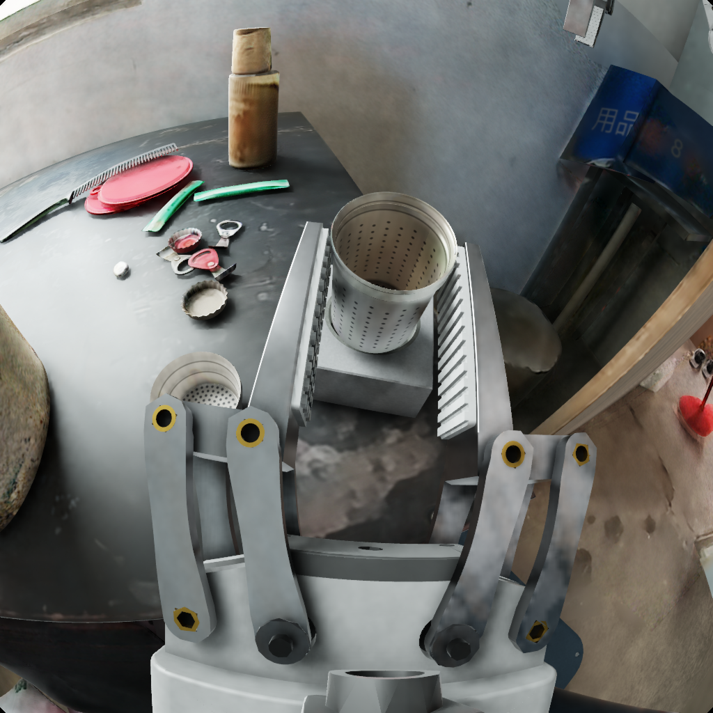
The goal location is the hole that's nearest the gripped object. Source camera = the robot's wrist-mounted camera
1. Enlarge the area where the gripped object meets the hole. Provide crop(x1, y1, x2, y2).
crop(200, 160, 500, 460)
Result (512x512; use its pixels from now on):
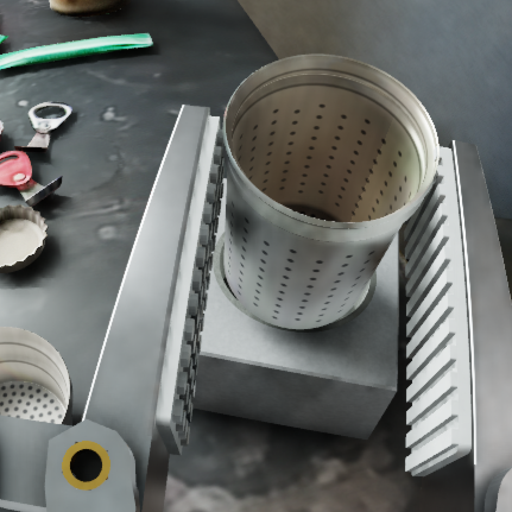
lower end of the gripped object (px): (295, 264)
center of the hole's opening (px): (296, 264)
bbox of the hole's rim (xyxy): [219, 211, 370, 326]
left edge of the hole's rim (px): (221, 247)
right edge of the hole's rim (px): (370, 281)
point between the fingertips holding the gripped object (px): (323, 171)
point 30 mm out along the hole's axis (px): (315, 179)
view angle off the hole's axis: 43 degrees
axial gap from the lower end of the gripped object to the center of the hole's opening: 8.3 mm
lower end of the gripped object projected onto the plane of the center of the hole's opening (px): (290, 285)
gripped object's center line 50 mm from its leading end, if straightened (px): (333, 93)

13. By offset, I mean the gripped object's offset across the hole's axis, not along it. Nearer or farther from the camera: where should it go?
farther

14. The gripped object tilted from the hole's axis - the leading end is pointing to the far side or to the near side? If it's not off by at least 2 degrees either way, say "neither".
far side

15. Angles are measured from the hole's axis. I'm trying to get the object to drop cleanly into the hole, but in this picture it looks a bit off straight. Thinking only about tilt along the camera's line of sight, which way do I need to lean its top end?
Away from the camera
